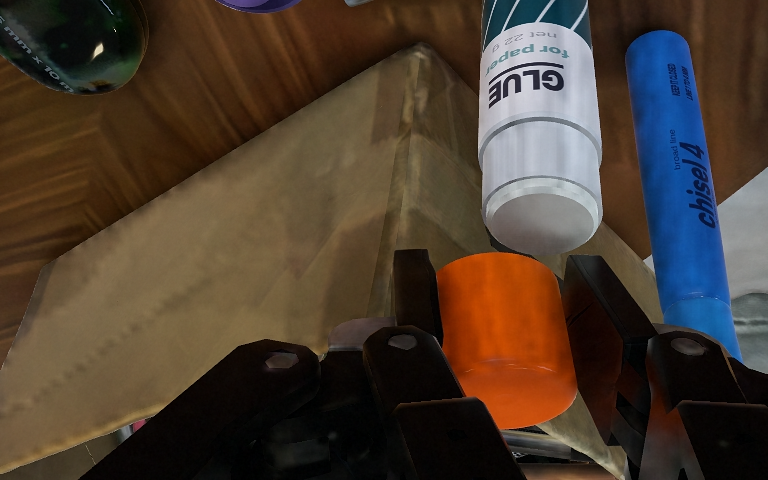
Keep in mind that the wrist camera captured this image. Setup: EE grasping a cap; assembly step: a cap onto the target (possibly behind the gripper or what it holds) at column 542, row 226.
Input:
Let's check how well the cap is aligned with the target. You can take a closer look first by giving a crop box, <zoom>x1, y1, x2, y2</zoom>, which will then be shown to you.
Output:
<zoom>320, 130, 640, 450</zoom>
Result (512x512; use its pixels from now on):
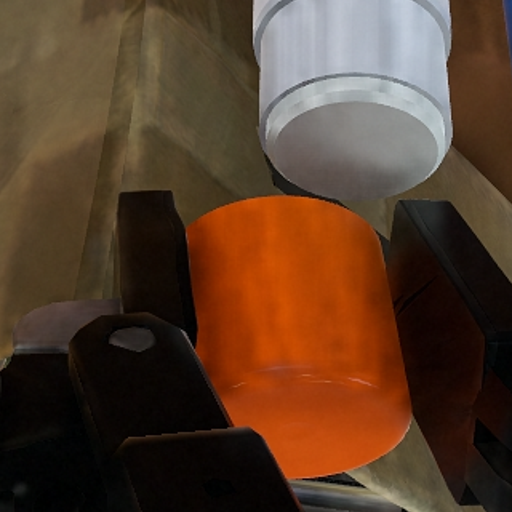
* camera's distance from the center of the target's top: 17.1 cm
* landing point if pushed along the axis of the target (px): (275, 193)
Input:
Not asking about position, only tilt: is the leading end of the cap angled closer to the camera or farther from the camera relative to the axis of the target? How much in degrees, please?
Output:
farther, 1°
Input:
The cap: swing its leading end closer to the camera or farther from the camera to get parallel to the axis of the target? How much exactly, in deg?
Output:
closer, 1°
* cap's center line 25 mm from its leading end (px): (291, 431)
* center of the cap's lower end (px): (274, 258)
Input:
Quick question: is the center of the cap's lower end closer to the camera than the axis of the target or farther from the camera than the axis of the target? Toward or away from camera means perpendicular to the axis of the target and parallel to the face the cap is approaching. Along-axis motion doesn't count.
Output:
farther
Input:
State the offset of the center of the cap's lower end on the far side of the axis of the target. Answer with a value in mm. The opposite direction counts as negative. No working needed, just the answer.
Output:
+8
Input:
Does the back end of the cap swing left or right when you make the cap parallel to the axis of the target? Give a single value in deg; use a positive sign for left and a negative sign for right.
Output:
+6
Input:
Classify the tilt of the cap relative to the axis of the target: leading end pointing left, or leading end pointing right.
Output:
left
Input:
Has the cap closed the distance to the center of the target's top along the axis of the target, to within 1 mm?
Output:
no
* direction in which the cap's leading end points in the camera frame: [0.00, -0.78, 0.63]
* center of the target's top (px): (356, 154)
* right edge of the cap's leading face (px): (382, 250)
